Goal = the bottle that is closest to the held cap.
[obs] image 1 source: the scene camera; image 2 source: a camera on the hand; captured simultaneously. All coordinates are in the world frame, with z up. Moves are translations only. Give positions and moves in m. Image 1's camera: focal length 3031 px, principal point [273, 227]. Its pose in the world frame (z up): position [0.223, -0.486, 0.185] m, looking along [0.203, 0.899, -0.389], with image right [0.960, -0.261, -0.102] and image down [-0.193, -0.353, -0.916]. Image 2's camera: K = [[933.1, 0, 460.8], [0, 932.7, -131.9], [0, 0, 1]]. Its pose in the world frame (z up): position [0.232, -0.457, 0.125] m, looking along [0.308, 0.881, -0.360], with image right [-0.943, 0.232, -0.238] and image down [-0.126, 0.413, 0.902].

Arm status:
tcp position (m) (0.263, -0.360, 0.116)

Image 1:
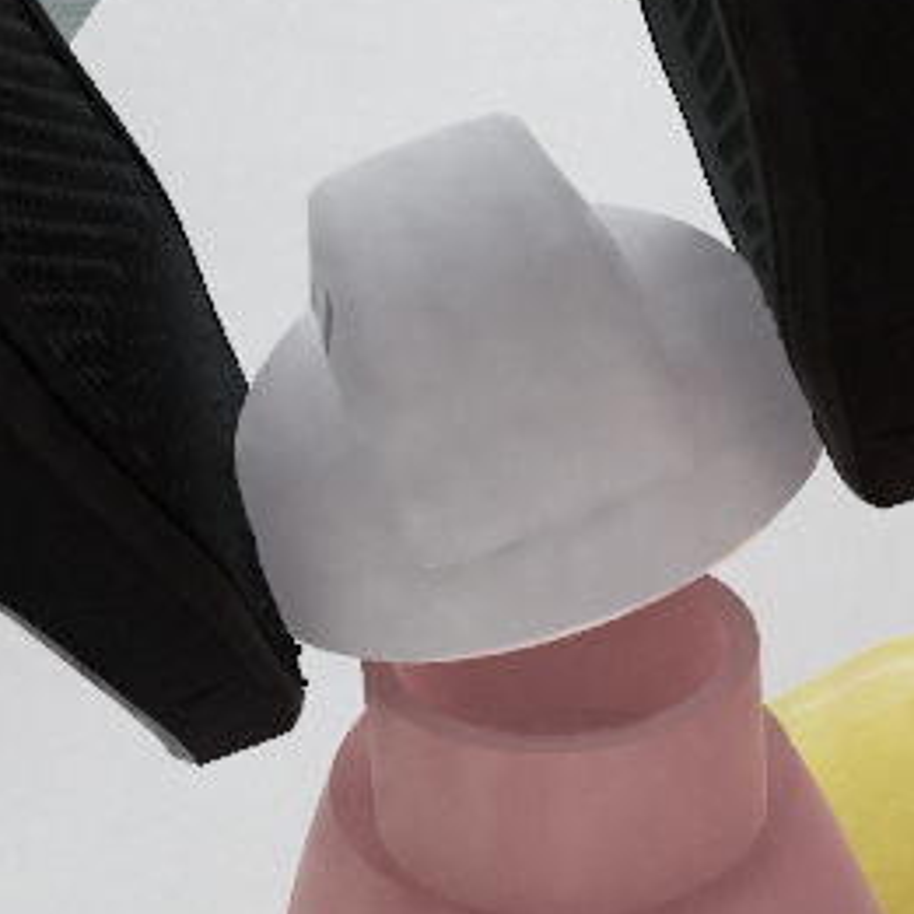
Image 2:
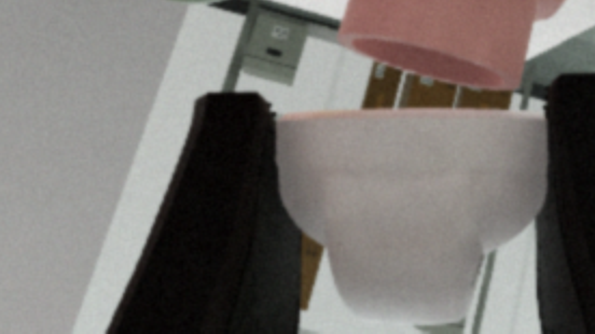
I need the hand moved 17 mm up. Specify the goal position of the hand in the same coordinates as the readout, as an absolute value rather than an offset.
(0.263, -0.360, 0.133)

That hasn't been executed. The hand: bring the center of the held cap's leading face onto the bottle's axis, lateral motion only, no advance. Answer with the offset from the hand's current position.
(-0.001, -0.004, 0.000)
